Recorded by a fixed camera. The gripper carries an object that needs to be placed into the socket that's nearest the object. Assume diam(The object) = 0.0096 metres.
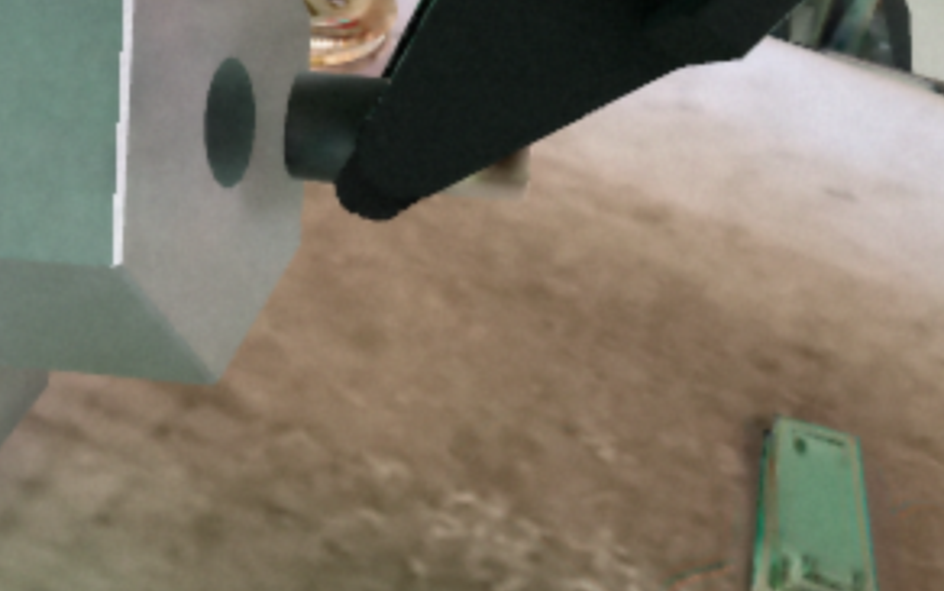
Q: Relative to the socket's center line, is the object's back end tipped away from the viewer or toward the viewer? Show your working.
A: If it were straight, the object would be seen about 70° from end-on
It's seen about 79° from end-on
Its back end leans 79 - 70 = 9° away from the viewer, so its leading end points toward the viewer
Answer: Away
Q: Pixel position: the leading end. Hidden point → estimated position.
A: (295, 124)
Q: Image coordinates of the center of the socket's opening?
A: (230, 122)
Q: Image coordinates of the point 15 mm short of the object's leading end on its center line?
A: (467, 141)
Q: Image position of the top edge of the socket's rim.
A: (233, 56)
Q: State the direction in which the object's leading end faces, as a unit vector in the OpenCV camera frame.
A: [-0.99, -0.10, 0.11]
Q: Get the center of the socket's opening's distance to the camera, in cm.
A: 12.4 cm
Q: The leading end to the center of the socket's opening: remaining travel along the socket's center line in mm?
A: 5.9 mm
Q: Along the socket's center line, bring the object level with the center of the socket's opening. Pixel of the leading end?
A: (232, 122)
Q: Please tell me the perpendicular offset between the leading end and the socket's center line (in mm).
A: 0.3
